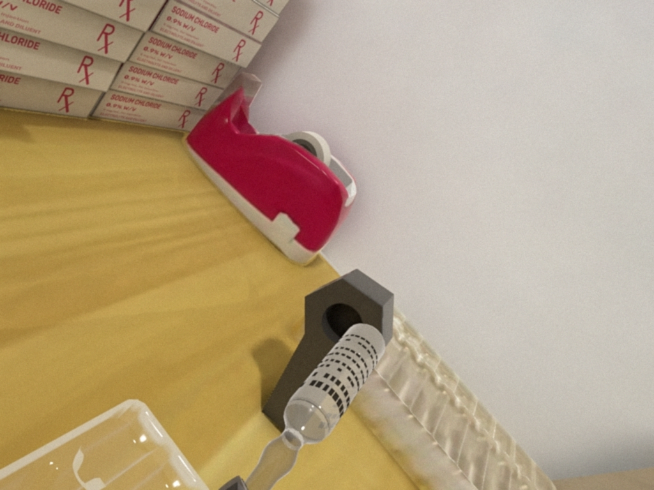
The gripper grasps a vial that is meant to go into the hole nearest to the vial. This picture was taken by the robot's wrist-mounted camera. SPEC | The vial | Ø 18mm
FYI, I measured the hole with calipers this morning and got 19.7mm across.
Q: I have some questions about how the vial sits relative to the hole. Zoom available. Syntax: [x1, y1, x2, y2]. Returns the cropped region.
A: [250, 270, 460, 480]
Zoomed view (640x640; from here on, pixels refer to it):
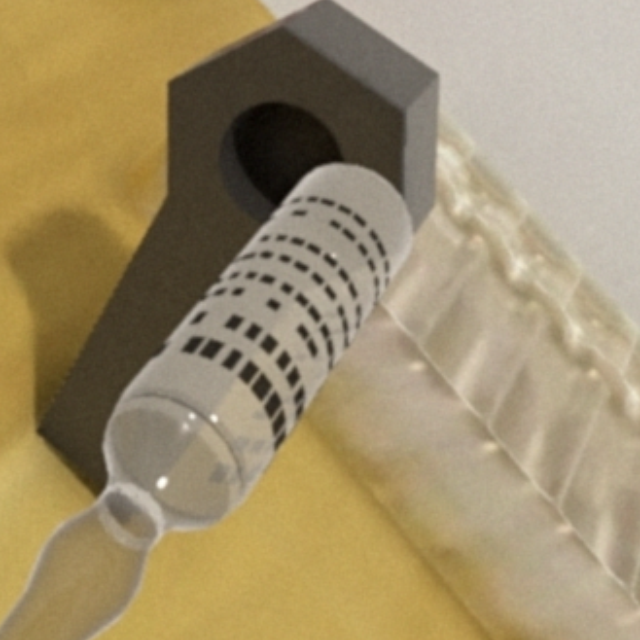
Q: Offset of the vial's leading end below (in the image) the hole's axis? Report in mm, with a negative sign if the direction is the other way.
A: +2.8
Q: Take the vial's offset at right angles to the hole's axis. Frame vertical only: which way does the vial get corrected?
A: Toward the top
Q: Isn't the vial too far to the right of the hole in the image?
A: Yes
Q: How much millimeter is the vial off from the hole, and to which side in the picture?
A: 14.0 mm to the right
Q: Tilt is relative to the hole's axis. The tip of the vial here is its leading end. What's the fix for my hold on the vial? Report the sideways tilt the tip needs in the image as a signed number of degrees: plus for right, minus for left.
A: -7°
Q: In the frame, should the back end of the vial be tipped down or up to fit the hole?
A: up
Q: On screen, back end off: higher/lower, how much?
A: Lower, 13°
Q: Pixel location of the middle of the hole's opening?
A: [280, 166]
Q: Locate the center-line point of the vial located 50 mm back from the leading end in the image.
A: [183, 446]
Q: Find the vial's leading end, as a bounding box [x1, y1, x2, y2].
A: [300, 159, 416, 269]
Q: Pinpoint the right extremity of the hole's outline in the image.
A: [345, 174]
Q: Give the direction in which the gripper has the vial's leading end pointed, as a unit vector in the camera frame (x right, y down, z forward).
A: [0.46, -0.36, 0.81]
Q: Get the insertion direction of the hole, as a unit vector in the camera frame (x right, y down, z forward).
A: [0.36, -0.15, 0.92]
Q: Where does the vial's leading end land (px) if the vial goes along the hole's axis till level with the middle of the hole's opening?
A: [372, 196]
